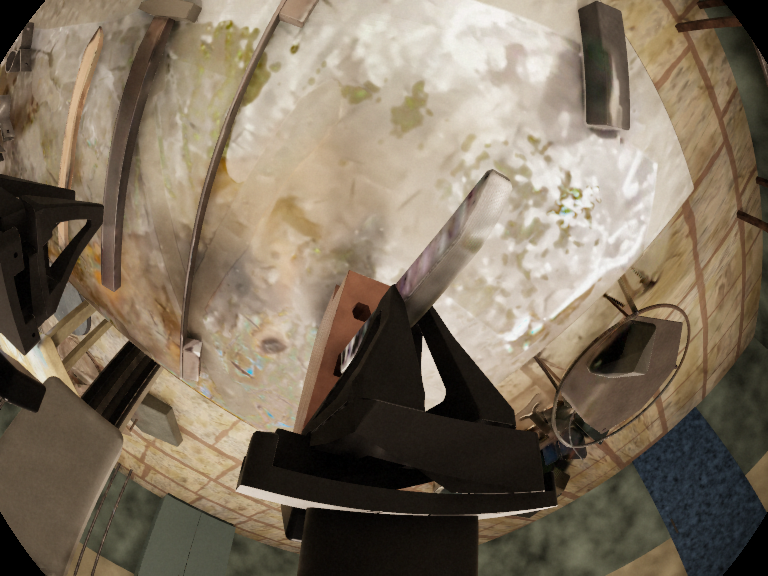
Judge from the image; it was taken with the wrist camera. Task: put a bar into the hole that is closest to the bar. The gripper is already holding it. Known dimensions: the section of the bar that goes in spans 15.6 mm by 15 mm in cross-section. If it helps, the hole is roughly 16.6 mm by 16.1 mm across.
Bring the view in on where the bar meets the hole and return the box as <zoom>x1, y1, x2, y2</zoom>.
<zoom>300, 310, 400, 410</zoom>
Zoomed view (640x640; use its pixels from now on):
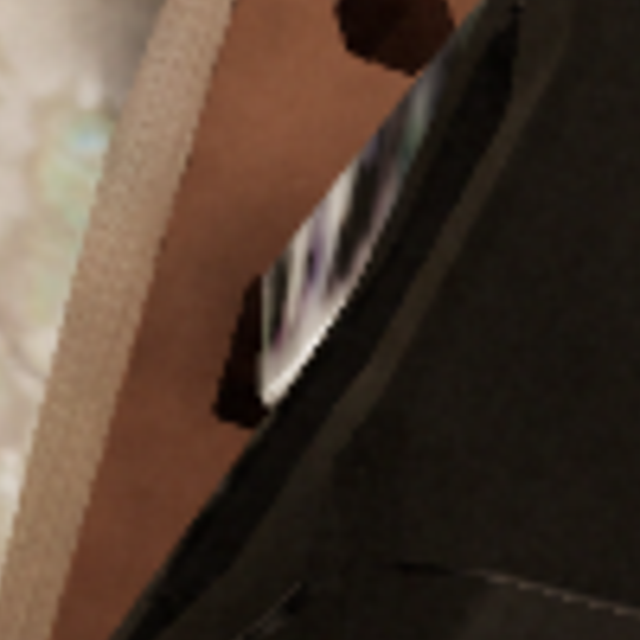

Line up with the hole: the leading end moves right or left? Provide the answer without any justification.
left

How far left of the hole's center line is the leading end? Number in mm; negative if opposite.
-1.5

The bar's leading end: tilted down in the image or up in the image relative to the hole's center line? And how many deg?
Hard to tell from this view: somewhere between 13.0 deg up and 16.0 deg down. A closer look or another angle would help.

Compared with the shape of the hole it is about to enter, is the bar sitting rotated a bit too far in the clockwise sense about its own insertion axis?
No

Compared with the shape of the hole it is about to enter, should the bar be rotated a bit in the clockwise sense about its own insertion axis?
Yes
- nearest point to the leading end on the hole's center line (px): (311, 359)
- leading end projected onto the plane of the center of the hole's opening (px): (316, 359)

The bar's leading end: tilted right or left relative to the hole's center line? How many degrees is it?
Unclear from this view: probably between 11.0 deg left and 18.0 deg right. I'd look again from closer, or from another side.
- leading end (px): (326, 351)
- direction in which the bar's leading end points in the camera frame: [-0.43, 0.59, 0.69]
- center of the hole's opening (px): (302, 366)

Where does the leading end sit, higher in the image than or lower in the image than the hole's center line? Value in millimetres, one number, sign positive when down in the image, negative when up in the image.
-1.0

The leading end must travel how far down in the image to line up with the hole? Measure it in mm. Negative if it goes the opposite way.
+1.0
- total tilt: 10.5 deg
